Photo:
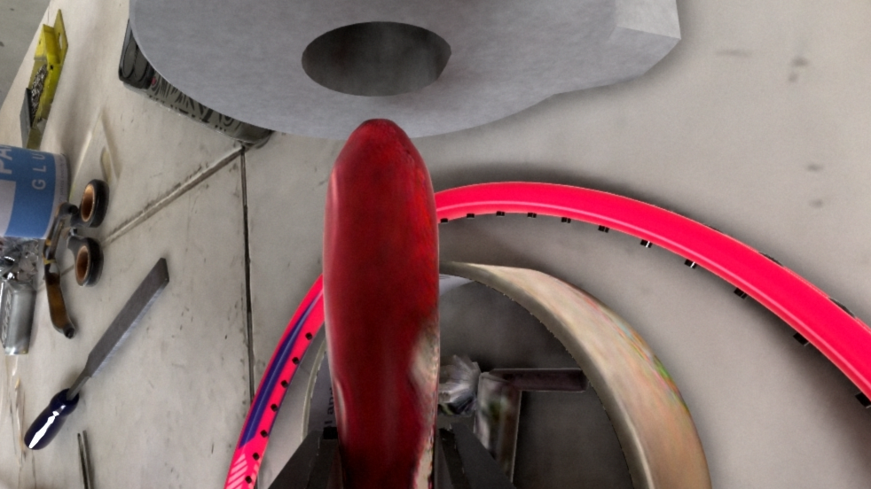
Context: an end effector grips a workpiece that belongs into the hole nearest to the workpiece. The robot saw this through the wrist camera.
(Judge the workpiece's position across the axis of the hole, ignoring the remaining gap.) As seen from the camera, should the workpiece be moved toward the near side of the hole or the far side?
near
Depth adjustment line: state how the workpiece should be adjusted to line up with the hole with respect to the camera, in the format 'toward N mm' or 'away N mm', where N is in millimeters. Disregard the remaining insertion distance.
toward 5.9 mm
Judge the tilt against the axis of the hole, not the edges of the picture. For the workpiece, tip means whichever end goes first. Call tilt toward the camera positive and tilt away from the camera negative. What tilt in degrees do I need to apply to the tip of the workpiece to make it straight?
-3°
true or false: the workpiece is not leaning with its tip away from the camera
true
